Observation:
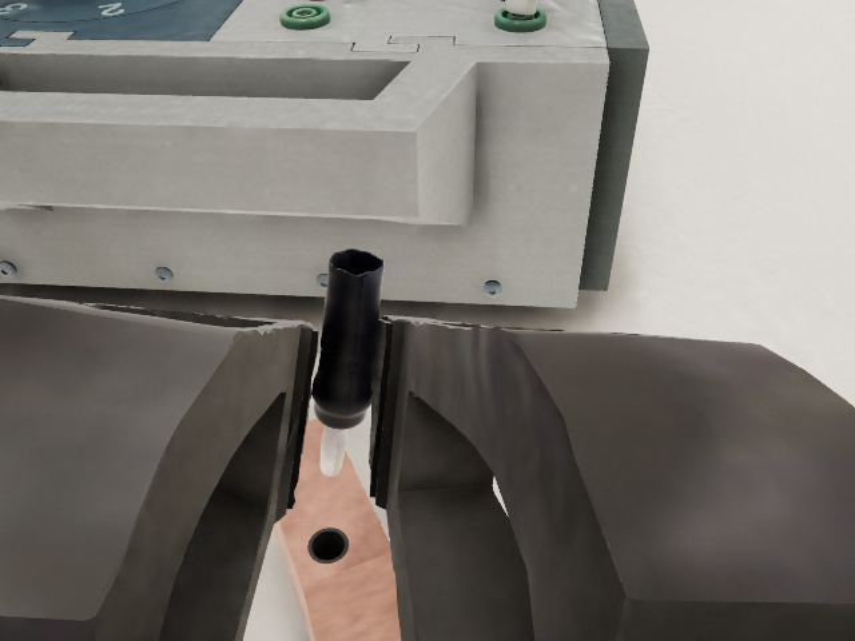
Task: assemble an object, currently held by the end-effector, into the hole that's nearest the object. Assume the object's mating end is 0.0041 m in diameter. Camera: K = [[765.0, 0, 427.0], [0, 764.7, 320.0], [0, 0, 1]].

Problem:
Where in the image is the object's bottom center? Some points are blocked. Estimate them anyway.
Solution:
(330, 470)
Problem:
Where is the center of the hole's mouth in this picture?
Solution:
(328, 545)
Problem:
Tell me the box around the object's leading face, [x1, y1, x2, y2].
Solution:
[319, 462, 341, 479]
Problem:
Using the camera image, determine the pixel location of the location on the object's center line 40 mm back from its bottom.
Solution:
(350, 281)
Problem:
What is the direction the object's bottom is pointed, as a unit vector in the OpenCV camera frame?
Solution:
[-0.15, 0.76, 0.64]
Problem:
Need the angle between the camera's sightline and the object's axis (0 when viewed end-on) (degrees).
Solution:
39°
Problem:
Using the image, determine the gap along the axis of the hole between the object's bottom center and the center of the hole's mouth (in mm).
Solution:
21.3 mm
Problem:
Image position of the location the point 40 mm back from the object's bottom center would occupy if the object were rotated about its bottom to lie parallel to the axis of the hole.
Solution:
(299, 280)
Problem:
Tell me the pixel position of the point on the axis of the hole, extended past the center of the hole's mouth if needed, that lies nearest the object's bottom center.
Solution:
(315, 472)
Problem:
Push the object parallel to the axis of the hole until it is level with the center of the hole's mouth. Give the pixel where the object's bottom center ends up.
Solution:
(342, 543)
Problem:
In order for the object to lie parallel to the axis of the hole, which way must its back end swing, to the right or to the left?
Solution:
left
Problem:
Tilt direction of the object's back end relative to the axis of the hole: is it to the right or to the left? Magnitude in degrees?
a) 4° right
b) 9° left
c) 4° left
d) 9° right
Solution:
d
